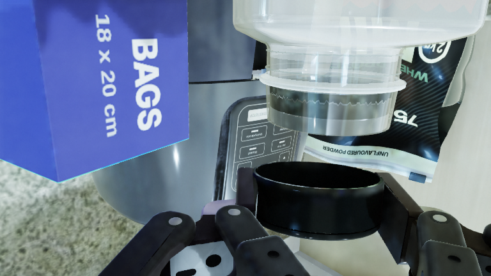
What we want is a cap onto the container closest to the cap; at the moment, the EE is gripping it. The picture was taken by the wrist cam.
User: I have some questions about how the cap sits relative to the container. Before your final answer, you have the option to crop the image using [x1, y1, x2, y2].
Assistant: [170, 6, 440, 276]
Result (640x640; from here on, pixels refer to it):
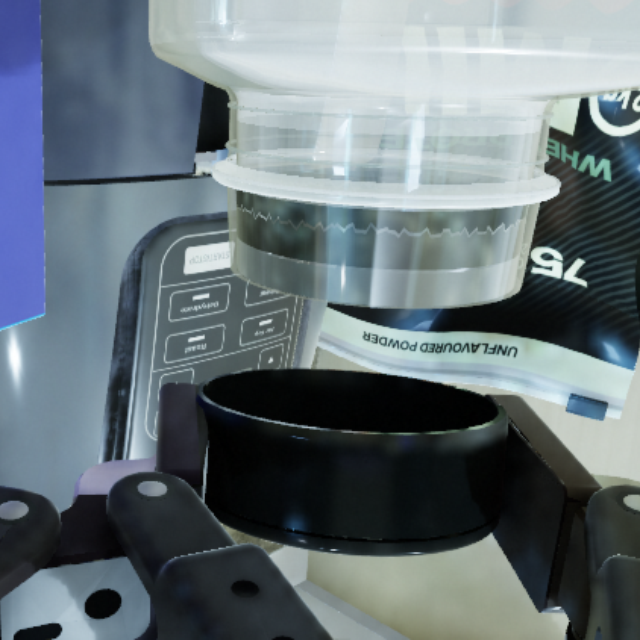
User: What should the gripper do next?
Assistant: Swing the cap's tail end 9.1 degrees to the far side, pivoting on its leading end. Shift the cap 2.6 mm right. Then slide it straight on.
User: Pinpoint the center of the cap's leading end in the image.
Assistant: [346, 396]
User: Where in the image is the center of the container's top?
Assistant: [371, 270]
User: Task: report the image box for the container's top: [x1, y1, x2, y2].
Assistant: [230, 242, 522, 309]
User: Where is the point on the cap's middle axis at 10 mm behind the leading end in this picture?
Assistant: [342, 450]
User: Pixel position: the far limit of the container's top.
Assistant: [372, 243]
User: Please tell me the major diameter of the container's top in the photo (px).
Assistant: 293
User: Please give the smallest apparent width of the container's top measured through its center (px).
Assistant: 64
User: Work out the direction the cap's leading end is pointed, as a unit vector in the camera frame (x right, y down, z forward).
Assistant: [0.04, -0.99, -0.12]
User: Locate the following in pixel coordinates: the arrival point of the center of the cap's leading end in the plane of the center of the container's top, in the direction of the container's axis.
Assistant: [355, 270]
